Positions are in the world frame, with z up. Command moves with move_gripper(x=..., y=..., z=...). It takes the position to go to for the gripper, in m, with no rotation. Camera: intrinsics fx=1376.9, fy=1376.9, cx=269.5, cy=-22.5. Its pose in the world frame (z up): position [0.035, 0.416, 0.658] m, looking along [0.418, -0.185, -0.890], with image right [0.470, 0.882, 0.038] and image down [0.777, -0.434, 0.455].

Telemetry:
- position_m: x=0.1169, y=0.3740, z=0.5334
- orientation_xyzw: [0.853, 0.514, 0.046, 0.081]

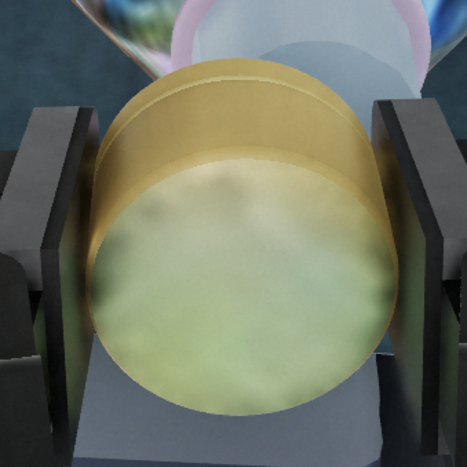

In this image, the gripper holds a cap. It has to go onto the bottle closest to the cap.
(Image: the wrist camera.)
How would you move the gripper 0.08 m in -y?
move_gripper(x=0.1169, y=0.2940, z=0.5334)
